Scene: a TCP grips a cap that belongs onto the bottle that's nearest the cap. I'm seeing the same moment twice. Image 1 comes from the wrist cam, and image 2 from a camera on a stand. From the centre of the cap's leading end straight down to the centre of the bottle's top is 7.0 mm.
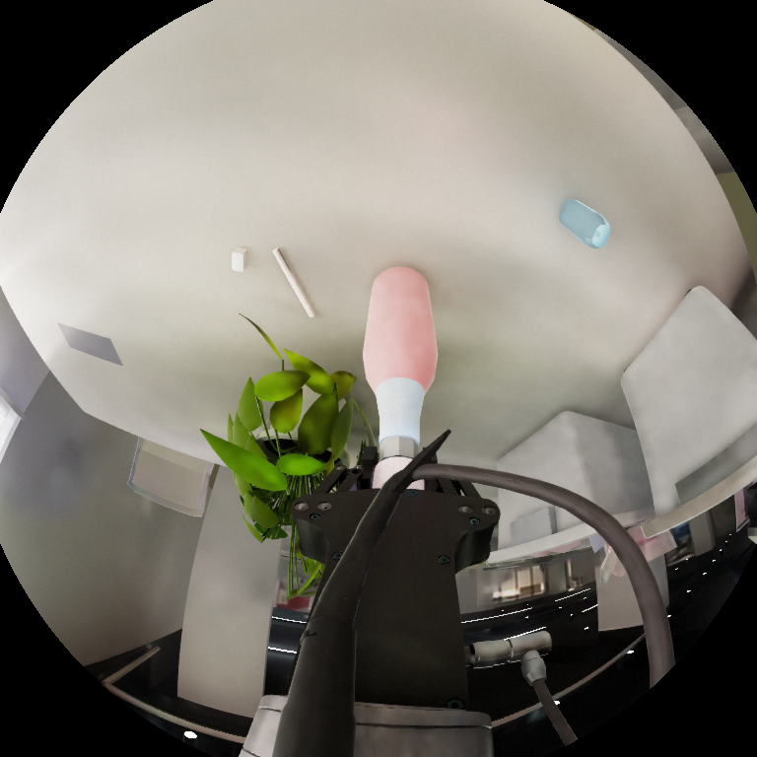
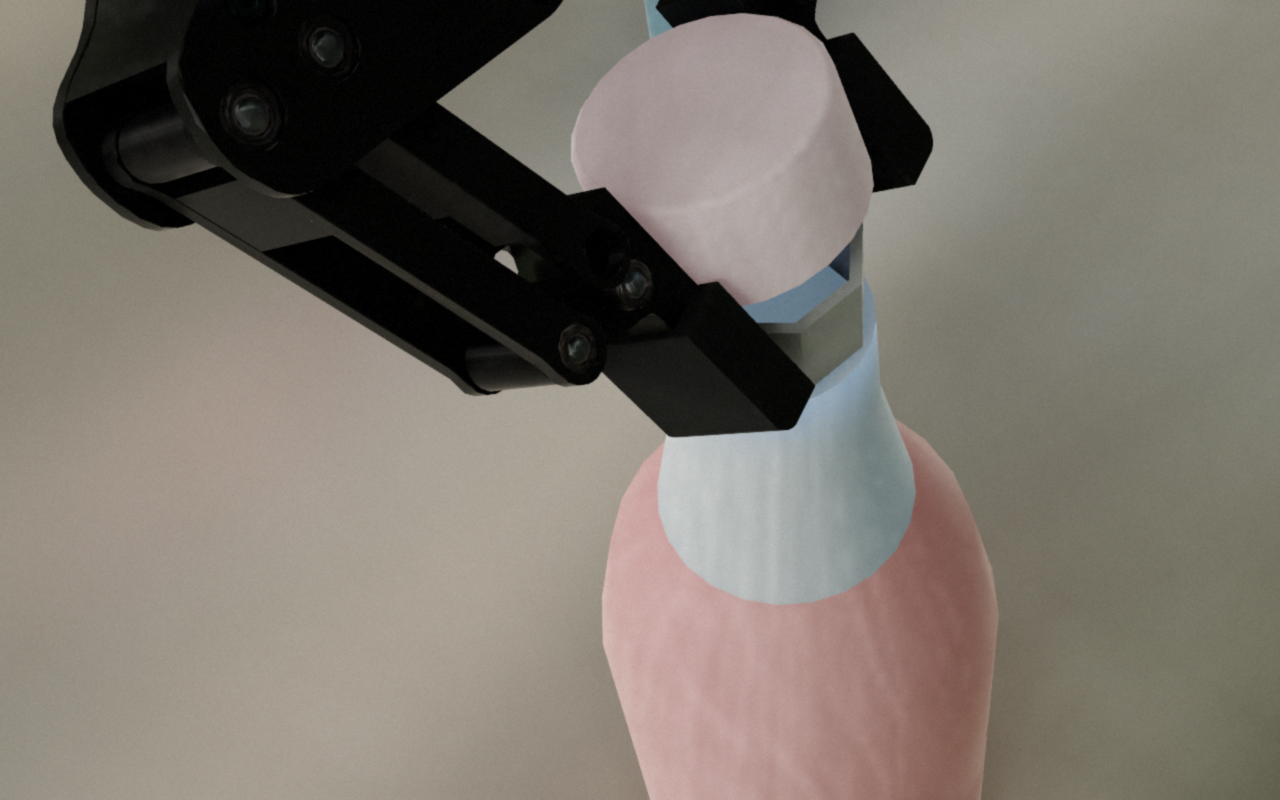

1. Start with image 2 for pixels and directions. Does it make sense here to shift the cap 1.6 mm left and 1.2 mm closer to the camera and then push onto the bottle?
No. That move goes the wrong way. Tilt the cap's back end 13° right and 7° closer to the camera, pivoting on its leading end. Shift the cap 1.6 mm right and 1.2 mm closer to the camera. Then slide it straight on.
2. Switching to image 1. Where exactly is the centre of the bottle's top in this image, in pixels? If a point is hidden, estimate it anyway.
[398, 463]
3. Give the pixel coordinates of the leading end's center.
[399, 472]
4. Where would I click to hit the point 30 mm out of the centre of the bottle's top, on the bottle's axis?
[397, 509]
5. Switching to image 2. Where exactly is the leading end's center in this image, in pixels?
[743, 205]
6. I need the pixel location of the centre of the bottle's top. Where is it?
[762, 250]
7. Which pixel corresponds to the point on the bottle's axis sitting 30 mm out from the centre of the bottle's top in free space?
[746, 74]
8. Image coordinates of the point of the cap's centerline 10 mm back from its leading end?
[716, 144]
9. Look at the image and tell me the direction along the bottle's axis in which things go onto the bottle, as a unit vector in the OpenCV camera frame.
[0.11, 0.53, 0.84]
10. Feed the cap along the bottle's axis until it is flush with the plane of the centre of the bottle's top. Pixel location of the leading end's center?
[747, 243]
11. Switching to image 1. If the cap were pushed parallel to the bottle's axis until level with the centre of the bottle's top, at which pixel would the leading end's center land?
[399, 462]
